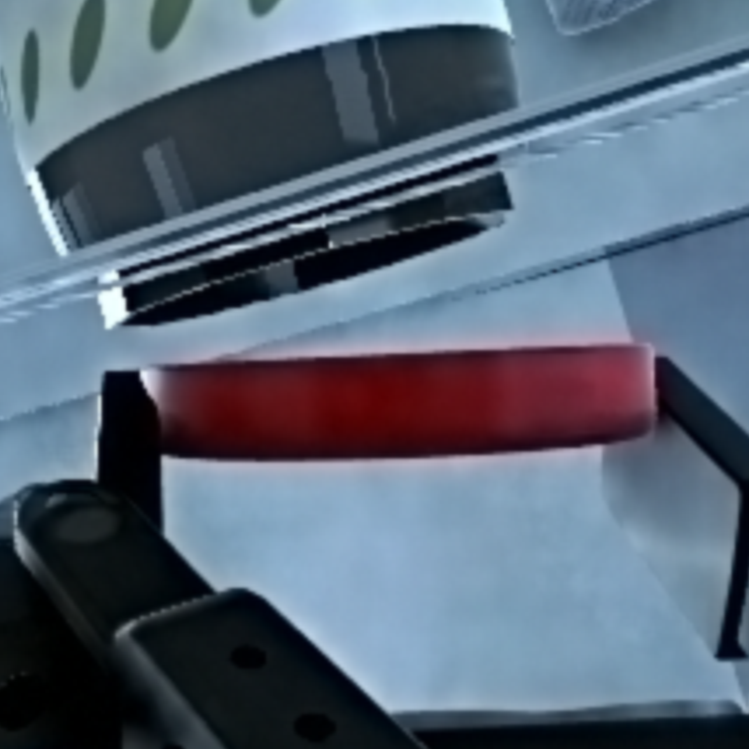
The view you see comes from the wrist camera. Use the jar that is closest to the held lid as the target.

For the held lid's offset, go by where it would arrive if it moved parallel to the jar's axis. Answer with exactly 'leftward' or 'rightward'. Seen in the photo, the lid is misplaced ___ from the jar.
rightward
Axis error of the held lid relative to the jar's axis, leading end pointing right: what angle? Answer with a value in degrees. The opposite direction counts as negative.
12
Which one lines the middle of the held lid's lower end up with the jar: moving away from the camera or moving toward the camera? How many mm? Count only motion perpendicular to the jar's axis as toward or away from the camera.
Can't tell exactly from this view: somewhere between 14.0 mm toward and 11.0 mm away. A closer look or another angle would help.
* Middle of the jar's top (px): (312, 275)
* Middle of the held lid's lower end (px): (388, 355)
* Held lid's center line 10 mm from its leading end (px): (393, 433)
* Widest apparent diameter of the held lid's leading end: 512 px
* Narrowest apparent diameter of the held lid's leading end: 4 px
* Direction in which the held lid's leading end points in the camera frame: [-0.05, -1.00, 0.08]
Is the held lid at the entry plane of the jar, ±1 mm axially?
No
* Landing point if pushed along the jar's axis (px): (361, 257)
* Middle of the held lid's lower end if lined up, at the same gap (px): (337, 369)
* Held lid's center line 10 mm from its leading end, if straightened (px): (410, 431)
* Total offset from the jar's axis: 10.2 mm
